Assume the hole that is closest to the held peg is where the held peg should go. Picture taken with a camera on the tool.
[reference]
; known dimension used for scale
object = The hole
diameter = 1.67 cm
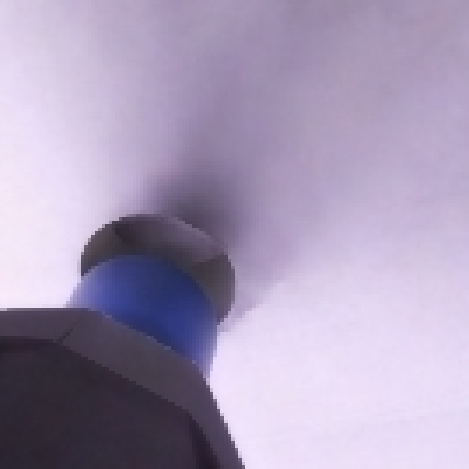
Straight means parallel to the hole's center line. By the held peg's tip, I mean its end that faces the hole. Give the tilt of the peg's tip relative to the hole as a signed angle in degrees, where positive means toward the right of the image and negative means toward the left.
+4°

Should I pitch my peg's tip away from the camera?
No.

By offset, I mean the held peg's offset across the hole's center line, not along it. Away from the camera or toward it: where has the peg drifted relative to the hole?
Away from it

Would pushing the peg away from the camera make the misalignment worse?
Yes

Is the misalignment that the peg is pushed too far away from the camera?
Yes
